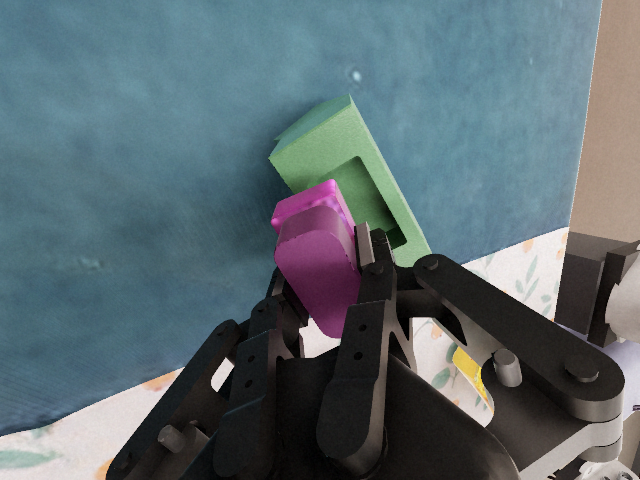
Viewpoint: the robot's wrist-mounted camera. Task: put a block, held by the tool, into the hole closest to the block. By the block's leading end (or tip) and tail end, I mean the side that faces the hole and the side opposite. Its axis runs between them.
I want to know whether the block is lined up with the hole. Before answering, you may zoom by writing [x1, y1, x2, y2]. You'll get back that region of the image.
[230, 100, 470, 340]
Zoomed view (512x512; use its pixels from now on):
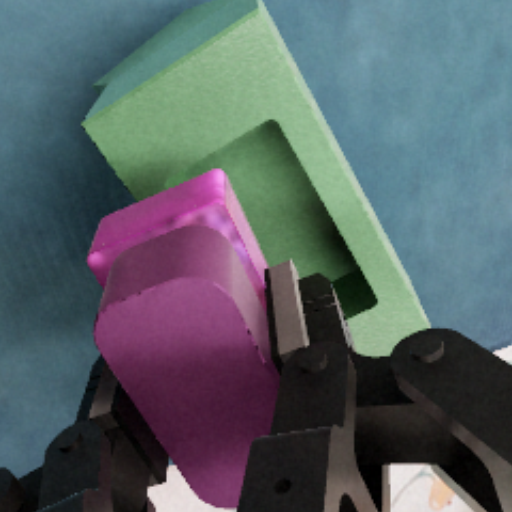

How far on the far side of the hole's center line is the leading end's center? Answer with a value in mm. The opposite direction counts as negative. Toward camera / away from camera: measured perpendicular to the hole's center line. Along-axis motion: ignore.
1.1

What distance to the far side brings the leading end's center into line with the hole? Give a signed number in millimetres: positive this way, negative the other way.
-1.1

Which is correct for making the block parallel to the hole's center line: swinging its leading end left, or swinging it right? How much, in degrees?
1° right

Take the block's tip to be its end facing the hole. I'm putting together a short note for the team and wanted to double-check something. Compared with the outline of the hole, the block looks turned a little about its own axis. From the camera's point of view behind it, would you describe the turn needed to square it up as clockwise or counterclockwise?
Counterclockwise

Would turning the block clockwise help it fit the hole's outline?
No.

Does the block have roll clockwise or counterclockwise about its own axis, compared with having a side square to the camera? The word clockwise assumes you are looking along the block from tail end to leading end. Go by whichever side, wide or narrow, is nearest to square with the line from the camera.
Counterclockwise

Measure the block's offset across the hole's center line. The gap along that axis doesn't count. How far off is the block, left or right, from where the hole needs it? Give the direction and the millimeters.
17.0 mm left

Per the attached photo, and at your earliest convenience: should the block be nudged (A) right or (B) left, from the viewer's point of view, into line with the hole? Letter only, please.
A

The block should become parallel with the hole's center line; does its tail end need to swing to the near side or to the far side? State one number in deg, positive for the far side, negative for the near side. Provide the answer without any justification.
0
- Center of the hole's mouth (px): [276, 245]
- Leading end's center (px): [214, 299]
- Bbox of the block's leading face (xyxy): [96, 165, 317, 406]
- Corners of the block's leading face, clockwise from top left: [96, 219], [222, 165], [317, 370], [208, 406]
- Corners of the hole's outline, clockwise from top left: [162, 182], [274, 115], [380, 304], [277, 351]
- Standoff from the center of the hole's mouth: 26.7 mm
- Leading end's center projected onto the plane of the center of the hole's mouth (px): [217, 251]
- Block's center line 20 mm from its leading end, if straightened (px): [211, 346]
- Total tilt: 1°
